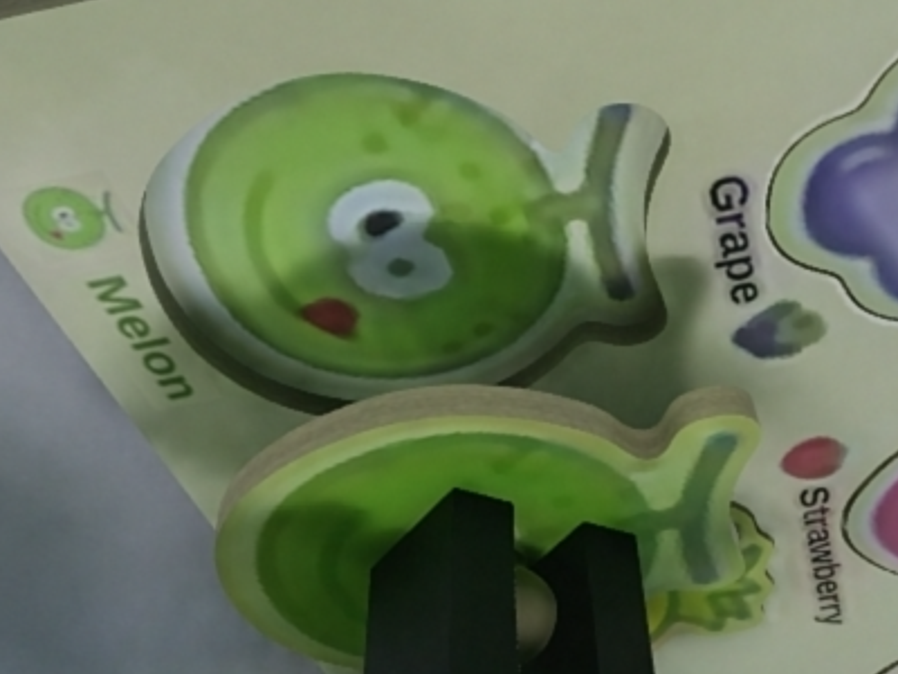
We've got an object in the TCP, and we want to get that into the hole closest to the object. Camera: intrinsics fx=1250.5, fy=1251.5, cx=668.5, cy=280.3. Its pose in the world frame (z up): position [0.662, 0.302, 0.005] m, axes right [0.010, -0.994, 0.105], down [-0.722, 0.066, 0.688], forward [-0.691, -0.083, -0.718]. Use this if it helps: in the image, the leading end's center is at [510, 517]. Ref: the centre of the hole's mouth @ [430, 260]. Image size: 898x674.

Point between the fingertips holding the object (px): [506, 544]
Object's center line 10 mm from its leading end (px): [517, 596]
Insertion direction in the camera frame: [-0.11, -0.69, 0.72]
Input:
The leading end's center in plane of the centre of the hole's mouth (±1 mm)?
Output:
No
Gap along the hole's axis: 24.2 mm
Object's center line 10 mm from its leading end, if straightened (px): [511, 593]
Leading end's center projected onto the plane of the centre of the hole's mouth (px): [507, 360]
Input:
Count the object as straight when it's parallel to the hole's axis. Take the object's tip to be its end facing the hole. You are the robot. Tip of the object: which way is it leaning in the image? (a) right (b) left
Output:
b
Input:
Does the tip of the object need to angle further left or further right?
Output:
Further right
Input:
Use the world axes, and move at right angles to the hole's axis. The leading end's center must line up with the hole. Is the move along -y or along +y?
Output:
+y
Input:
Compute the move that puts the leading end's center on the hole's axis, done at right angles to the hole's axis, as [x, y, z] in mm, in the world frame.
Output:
[18.1, 7.5, 0.0]
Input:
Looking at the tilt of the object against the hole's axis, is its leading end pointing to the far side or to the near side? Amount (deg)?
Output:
4° to the near side
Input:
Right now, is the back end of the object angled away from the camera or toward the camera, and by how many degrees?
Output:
Away from the camera, 4 degrees
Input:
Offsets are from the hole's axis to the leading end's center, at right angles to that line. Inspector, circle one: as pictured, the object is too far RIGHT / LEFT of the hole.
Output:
Right
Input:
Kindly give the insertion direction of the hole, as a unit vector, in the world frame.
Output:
[0.00, 0.00, -1.00]
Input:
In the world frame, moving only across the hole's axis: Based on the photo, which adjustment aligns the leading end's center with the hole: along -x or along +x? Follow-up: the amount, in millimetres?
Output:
18.1 mm +x
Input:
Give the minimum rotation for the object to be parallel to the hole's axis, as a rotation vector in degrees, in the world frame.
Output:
[-4, 4, 0]
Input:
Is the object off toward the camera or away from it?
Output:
away
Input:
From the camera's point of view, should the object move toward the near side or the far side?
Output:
Toward the near side.
